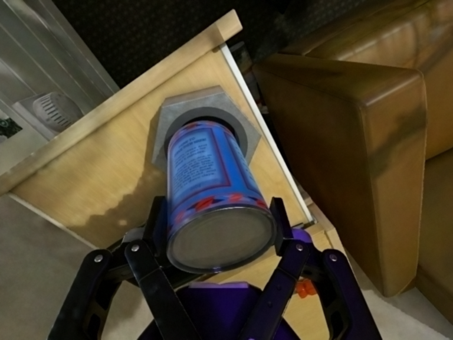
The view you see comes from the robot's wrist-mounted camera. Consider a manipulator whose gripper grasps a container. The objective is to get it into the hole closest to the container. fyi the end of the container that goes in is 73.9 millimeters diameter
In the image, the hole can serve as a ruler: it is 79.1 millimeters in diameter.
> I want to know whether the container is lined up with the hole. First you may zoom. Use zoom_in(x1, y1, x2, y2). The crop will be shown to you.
zoom_in(70, 50, 310, 290)
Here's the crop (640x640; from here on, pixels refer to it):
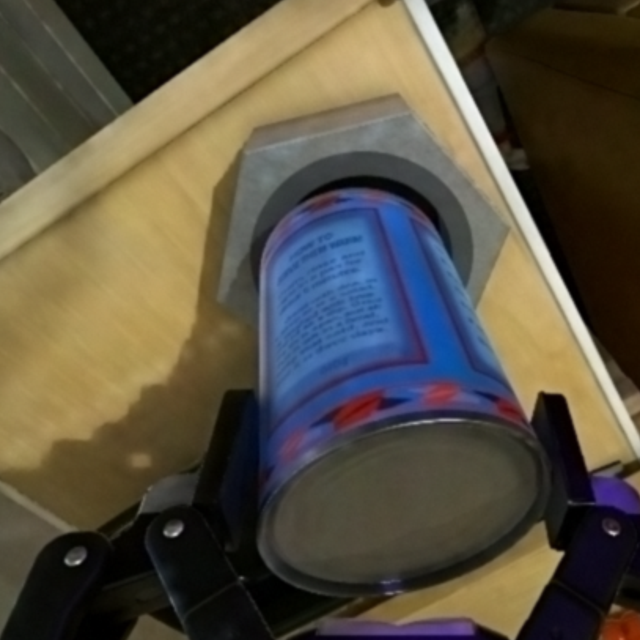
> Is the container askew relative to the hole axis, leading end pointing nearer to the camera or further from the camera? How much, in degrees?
Nearer, 8°
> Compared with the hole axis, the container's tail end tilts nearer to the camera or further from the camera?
Further
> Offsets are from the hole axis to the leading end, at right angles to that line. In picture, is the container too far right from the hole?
No
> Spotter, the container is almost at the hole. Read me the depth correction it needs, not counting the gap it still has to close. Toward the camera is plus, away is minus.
-7 mm
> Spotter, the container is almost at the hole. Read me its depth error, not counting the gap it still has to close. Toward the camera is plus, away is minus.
+7 mm
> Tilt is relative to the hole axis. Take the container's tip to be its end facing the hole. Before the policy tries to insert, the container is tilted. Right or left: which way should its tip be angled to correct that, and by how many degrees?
Right, 3 degrees
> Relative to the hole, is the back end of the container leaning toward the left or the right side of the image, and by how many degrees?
Toward the right side, 3 degrees
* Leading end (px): (354, 272)
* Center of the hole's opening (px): (365, 263)
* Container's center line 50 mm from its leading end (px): (373, 354)
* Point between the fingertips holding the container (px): (396, 382)
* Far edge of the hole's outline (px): (375, 337)
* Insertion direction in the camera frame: [-0.15, -0.51, 0.85]
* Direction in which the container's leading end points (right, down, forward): [-0.21, -0.62, 0.76]
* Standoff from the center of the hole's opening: 21 mm
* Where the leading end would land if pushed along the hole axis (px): (352, 250)
